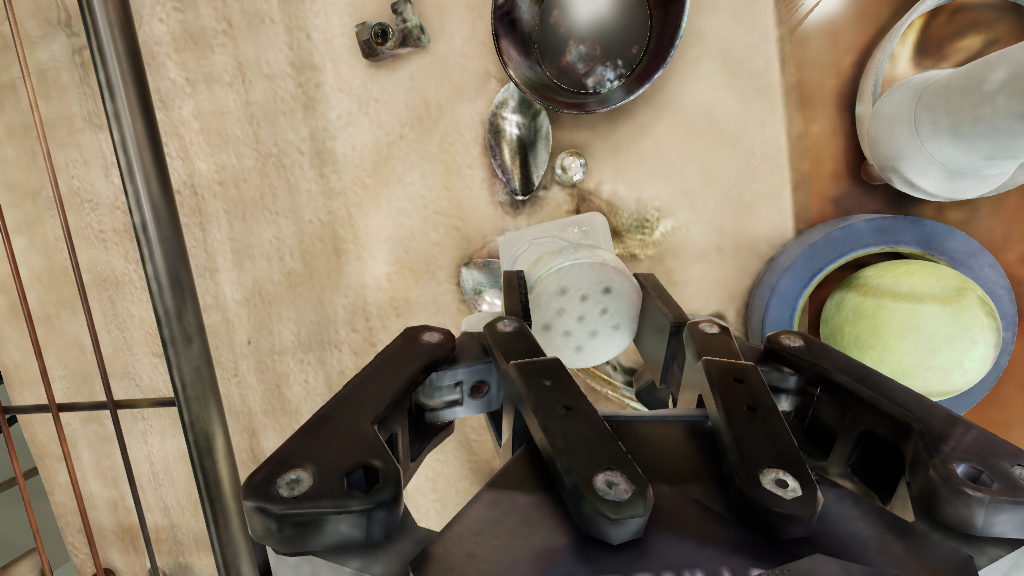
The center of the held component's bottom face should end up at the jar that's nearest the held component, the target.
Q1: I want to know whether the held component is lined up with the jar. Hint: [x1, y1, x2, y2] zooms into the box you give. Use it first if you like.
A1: [380, 160, 660, 440]
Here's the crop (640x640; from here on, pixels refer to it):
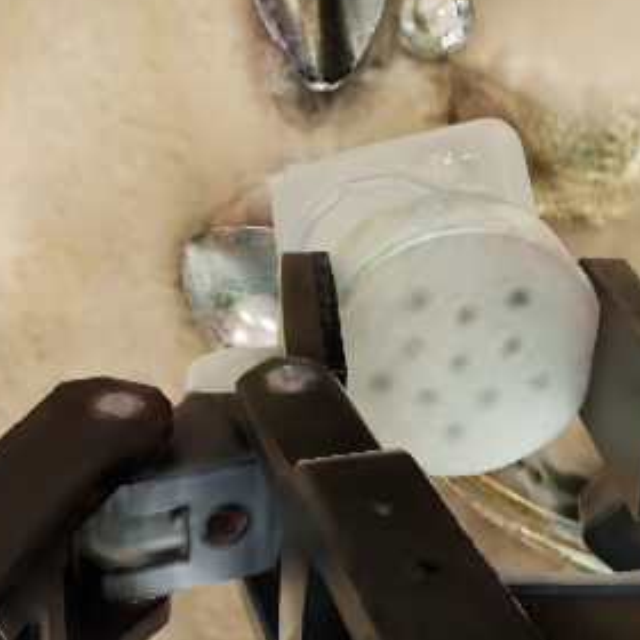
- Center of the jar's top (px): (382, 284)
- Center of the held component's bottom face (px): (442, 312)
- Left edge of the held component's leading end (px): (308, 321)
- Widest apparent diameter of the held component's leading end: 270 px
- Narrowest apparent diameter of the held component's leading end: 235 px
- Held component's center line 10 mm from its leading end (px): (454, 340)
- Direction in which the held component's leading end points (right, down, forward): [-0.06, -0.40, 0.92]
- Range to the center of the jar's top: 18.7 cm
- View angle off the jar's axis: 13°
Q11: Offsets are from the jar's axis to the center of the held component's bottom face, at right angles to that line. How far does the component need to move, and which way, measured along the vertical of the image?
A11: 2 mm toward the top
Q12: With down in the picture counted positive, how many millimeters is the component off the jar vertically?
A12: 2 mm
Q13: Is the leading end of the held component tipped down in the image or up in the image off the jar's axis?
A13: Up
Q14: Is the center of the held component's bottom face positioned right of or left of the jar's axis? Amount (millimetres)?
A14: 11 mm right
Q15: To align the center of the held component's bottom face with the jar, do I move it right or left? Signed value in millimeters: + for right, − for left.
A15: -11
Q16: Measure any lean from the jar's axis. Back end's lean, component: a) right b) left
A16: a
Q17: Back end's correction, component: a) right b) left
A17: b
